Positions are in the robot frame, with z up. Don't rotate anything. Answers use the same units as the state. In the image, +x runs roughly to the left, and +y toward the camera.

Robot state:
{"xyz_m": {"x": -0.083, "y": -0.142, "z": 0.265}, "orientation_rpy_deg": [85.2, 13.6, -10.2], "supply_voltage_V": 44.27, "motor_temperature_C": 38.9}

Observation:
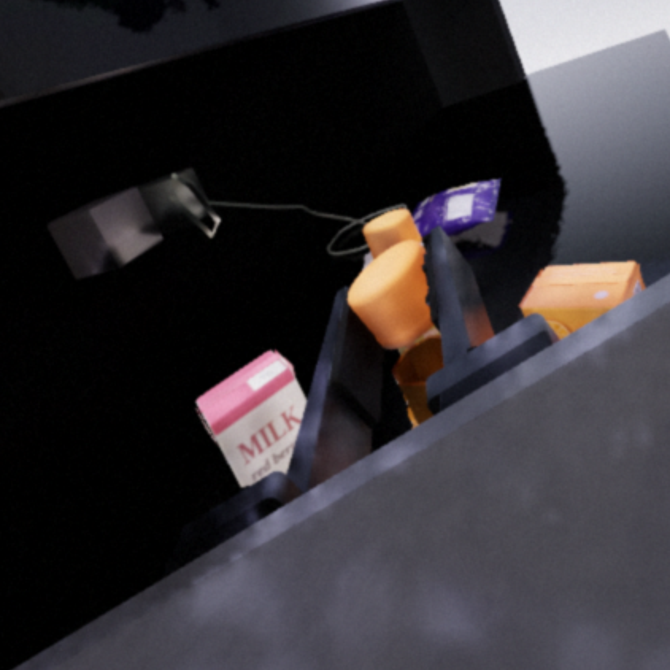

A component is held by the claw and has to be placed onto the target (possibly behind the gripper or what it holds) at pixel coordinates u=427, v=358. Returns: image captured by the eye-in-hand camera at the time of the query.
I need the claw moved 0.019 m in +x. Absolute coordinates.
{"x": -0.064, "y": -0.142, "z": 0.265}
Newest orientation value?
[85.2, 13.6, -10.2]
